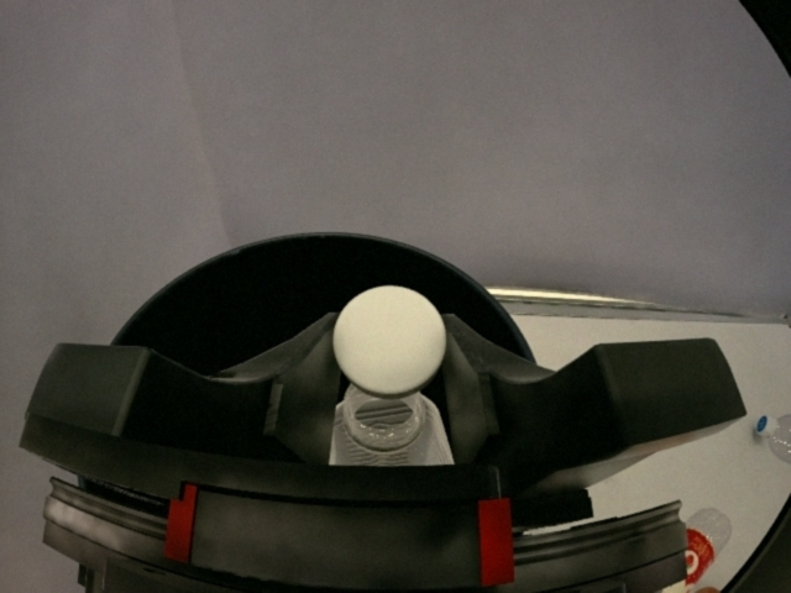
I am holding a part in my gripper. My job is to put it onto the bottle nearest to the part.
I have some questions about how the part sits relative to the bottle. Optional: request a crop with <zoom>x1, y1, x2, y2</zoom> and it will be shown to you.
<zoom>260, 270, 520, 530</zoom>
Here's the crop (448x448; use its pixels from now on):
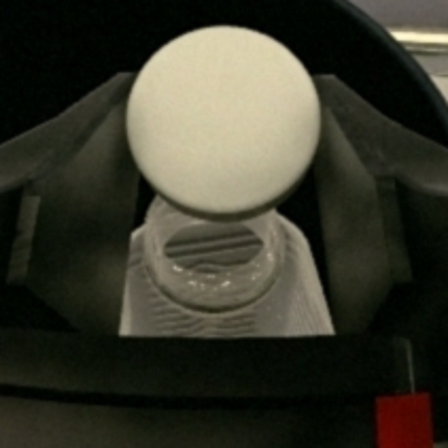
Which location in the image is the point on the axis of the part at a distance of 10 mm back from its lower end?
(223,118)
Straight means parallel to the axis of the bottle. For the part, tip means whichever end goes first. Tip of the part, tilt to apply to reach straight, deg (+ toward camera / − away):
23°
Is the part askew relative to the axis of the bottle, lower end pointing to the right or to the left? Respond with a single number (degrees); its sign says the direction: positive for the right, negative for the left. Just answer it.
+2
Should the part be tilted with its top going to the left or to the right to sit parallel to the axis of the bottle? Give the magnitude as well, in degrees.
right, 2 degrees
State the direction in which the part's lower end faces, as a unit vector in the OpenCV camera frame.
[0.01, 0.39, 0.92]
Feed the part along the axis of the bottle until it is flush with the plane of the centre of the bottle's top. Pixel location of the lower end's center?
(226,225)
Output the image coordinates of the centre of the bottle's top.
(211,220)
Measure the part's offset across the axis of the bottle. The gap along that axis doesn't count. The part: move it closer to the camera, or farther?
Farther
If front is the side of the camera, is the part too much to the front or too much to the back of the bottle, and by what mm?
Too much to the front, 1.9 mm.
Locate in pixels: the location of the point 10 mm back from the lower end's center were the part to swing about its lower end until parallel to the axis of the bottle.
(223,100)
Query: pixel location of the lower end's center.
(224,131)
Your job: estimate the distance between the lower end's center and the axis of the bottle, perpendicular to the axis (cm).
0.44 cm
